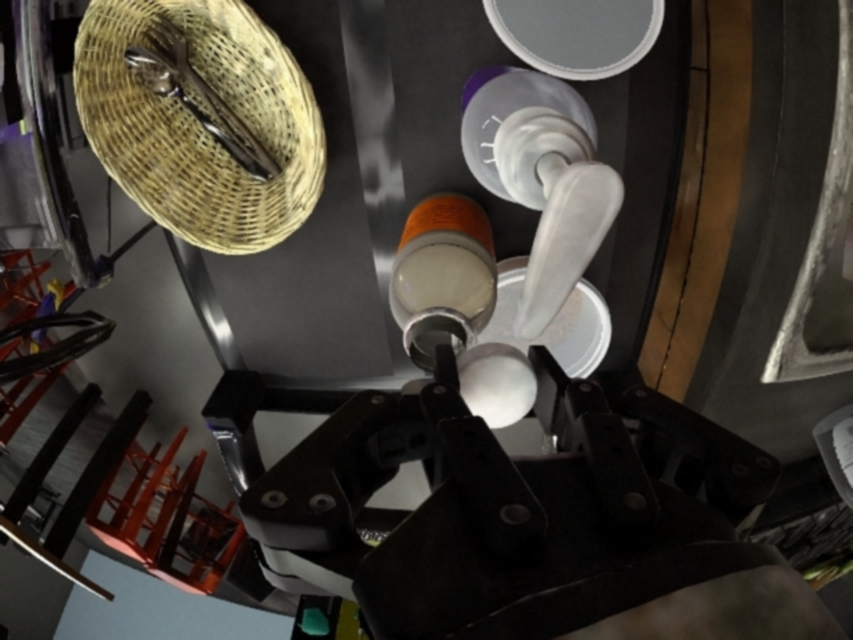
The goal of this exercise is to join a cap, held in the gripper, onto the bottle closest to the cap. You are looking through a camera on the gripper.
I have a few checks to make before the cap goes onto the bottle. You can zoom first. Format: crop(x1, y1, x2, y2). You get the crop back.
crop(310, 170, 580, 440)
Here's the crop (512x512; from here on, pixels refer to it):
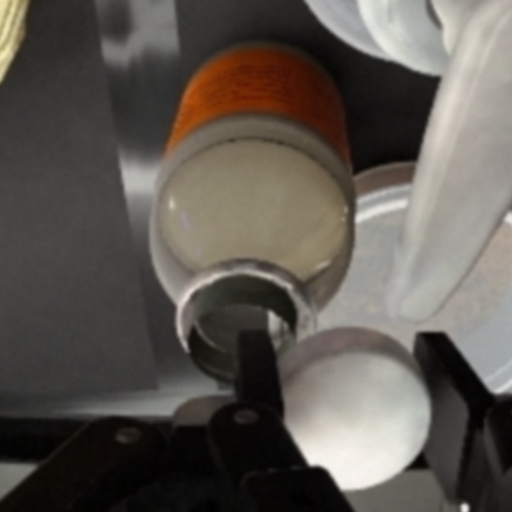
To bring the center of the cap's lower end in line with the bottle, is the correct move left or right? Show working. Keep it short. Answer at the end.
Leading end at (345, 400), bottle at (246, 328)
Gap along the axis ≈ 30.6 mm
Pushed straight on, it lands at (340, 310)
Its miss has a component of 93.3 px right
Scale that way ≈ 4.1 px/mm
Offset = 93.3 / 4.1 = 22.8 mm
Answer: left
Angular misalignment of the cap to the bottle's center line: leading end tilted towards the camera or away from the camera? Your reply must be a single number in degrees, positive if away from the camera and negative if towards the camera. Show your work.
If it were straight, the cap would be seen about 45° from end-on
It's seen about 33° from end-on
Its rear end leans 45 - 33 = 12° towards the camera, so its leading end points away from the camera
Answer: 12
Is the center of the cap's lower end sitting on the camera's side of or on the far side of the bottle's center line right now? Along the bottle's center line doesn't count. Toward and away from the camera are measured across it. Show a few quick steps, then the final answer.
Leading end at (345, 400), bottle at (246, 328)
Gap along the axis ≈ 30.6 mm
Pushed straight on, it lands at (340, 310)
Its miss has a component of 18.8 px towards the camera
Scale that way ≈ 3.2 px/mm
Offset = 18.8 / 3.2 = 5.9 mm
Answer: camera's side
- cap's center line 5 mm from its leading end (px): (347, 413)
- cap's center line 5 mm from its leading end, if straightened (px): (345, 417)
